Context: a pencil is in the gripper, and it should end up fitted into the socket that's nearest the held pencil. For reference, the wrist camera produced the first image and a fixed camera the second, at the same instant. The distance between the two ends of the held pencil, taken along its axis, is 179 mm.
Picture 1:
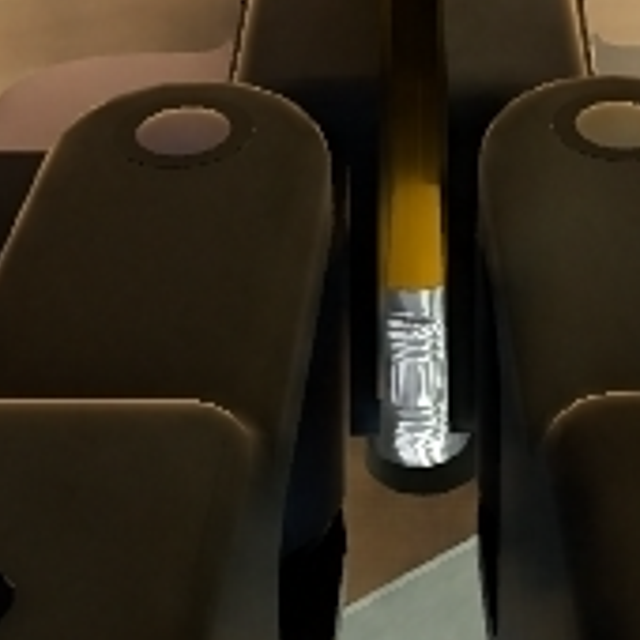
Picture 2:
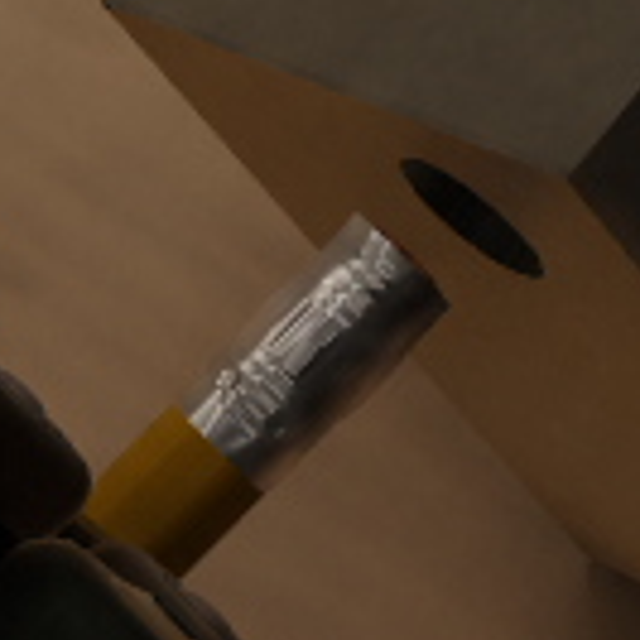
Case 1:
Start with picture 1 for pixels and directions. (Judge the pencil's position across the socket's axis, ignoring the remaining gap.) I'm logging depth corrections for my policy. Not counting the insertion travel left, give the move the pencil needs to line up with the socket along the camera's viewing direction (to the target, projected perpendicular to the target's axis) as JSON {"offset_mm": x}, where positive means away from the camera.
{"offset_mm": 3.7}

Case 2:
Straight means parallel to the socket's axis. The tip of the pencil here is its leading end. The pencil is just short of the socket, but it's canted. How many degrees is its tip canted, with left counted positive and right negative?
+10.9°

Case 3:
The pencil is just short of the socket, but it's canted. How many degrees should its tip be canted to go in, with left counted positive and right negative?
-10.9°

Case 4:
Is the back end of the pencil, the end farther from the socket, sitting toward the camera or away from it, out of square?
Away from it

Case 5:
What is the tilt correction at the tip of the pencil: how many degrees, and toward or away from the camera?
6.4° away from the camera

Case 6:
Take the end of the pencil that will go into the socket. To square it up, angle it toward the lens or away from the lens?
Away from the lens

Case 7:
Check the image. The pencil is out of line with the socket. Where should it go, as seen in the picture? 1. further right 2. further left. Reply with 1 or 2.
1

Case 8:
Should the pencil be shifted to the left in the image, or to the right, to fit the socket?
It should be shifted to the right.
